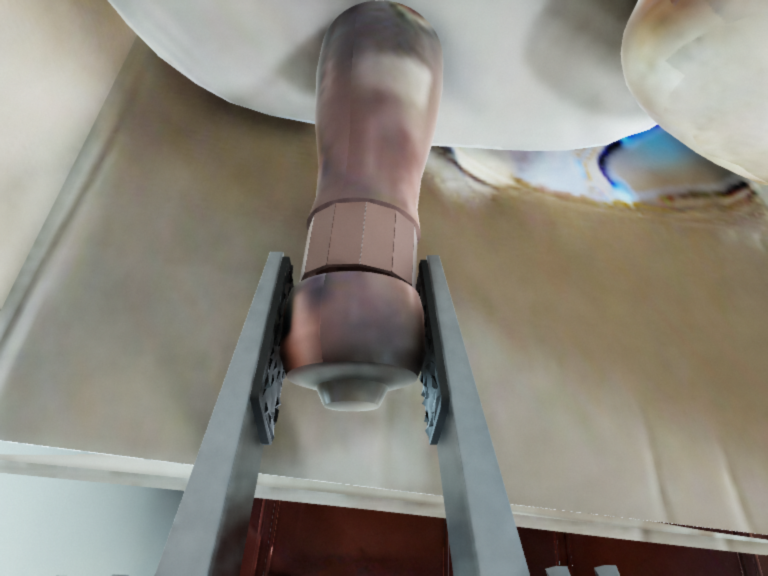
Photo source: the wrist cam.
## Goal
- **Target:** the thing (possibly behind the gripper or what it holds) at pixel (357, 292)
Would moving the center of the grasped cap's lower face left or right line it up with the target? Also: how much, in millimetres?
0 mm

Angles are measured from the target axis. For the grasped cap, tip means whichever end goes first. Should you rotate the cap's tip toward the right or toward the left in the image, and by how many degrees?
Toward the right, 4°

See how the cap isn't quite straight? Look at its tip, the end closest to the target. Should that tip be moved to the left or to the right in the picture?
Right

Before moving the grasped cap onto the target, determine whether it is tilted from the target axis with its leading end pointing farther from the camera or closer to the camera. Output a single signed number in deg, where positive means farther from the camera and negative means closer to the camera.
0
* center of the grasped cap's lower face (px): (355,301)
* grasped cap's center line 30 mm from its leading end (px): (351,404)
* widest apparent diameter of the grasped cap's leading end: 133 px
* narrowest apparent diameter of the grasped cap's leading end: 54 px
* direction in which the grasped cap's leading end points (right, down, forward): [0.00, -0.90, 0.43]
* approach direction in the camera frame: [0.07, -0.89, 0.44]
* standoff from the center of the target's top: 3 mm
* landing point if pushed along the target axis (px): (355,292)
